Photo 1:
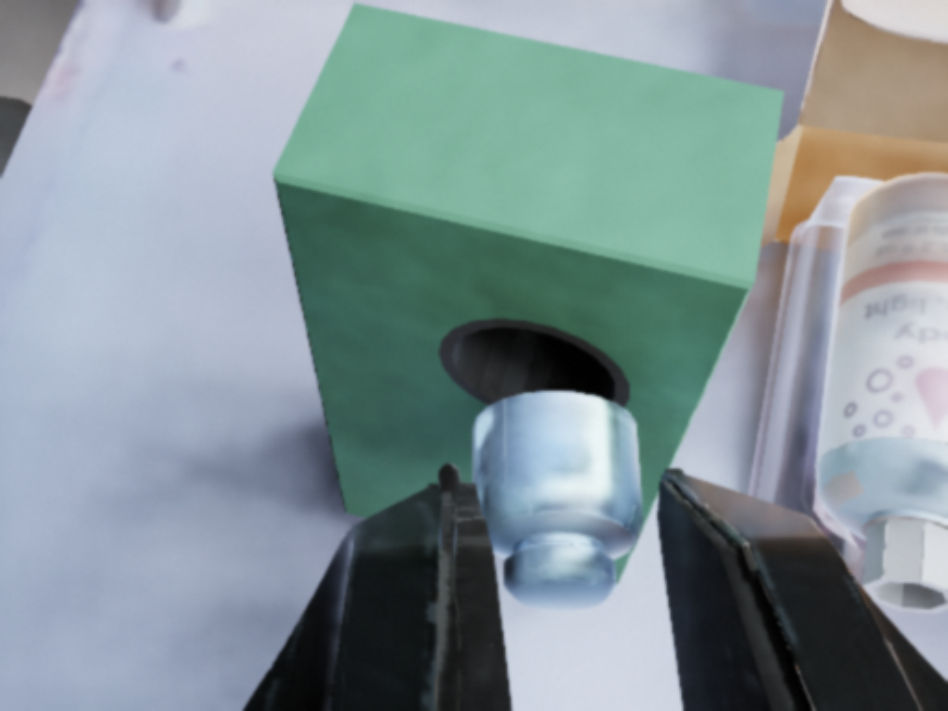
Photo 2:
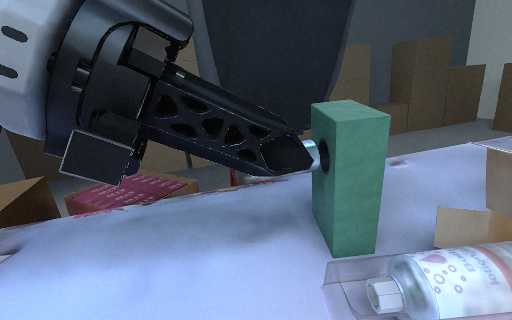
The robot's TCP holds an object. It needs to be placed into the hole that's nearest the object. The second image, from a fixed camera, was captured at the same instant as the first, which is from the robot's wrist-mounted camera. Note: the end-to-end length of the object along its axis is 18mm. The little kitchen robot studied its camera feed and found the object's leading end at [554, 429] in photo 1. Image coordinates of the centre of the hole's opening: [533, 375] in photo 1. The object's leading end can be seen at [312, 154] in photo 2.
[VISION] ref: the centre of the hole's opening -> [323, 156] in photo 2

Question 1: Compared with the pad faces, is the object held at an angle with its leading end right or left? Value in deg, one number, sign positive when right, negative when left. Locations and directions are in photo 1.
1
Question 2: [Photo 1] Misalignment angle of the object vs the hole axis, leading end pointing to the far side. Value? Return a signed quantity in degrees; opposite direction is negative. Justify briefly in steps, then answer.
If it were straight, the object would be seen about 63° from end-on
It's seen about 62° from end-on
Its rear end leans 63 - 62 = 1° to the near side, so its leading end points to the far side
Answer: 1
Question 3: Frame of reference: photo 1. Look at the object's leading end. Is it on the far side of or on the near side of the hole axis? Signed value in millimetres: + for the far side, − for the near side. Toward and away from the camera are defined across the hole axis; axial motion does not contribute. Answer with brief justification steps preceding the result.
Photo 1: leading end at [554, 429], hole at [533, 375]
Photo 2: leading end at [312, 154], hole at [323, 156]
Let g be the gap along the axis, d the offset away from photo 1's camera, and s the offset to the right in photo 1
s ≈ 3.8 mm
In photo 1 it looks 4.9 mm out along the axis: 0.87 g + 0.5 d - 0.01 s = 4.9
In photo 2 it looks -1.6 mm across the axis (down is positive): 0.9 d + 0.45 s = -1.6
Solving: g = 7.8 mm, d = -3.7 mm
Answer: -3.7
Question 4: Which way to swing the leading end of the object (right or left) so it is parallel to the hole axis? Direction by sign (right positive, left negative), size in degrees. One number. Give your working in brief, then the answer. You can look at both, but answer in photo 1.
Leading end at [554, 429]
10 mm back along its center line: [557, 516]
If it were straight, that would be at [533, 513]
The difference has a component of 24.4 px right
At about 9.89 px/mm, that's 24.4 / 9.89 = 2.5 mm
Its rear end leans asin(2.5 / 10) = 14° that way, so its leading end points left
Answer: 14
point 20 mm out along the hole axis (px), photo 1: [489, 536]
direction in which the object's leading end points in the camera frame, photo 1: [0.01, -0.85, 0.53]
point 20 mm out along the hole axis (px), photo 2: [289, 160]
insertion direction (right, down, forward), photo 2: [0.99, -0.12, 0.01]
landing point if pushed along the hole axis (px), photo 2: [326, 153]
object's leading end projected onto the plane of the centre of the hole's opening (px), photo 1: [570, 368]
